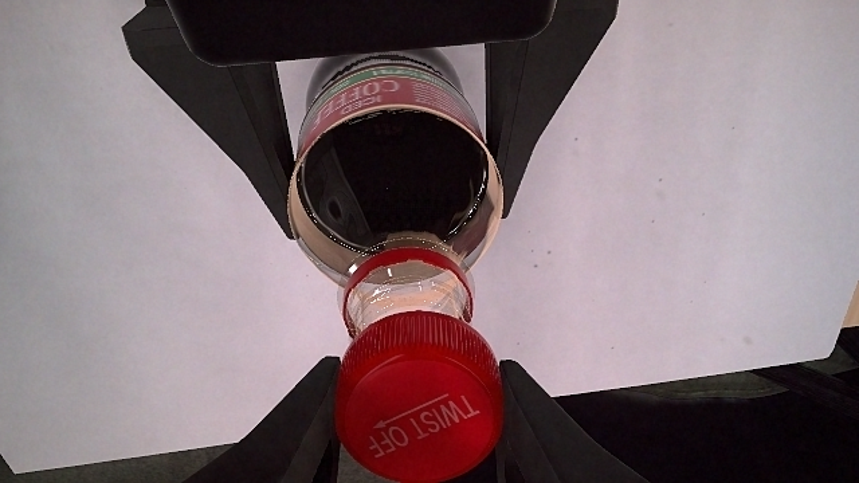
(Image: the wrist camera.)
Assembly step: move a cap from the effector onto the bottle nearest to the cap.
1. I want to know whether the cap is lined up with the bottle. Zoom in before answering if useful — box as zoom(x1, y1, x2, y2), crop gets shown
zoom(240, 120, 600, 480)
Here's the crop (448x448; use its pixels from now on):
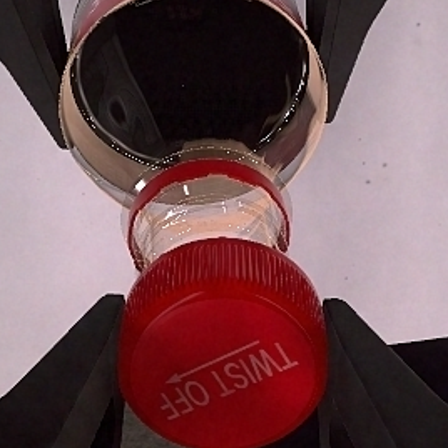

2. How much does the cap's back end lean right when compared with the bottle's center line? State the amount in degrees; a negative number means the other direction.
-4

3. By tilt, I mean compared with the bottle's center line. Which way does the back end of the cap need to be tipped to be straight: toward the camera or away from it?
The back end needs to be tipped away from the camera.

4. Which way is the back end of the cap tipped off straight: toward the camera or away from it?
The back end is tipped toward the camera.

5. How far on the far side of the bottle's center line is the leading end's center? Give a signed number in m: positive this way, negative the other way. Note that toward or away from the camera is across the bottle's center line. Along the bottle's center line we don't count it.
-0.0069
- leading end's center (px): (223, 322)
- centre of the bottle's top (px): (214, 281)
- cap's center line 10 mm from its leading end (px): (223, 364)
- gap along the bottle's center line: 0.0167 m
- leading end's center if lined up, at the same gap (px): (222, 354)
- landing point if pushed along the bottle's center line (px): (214, 250)
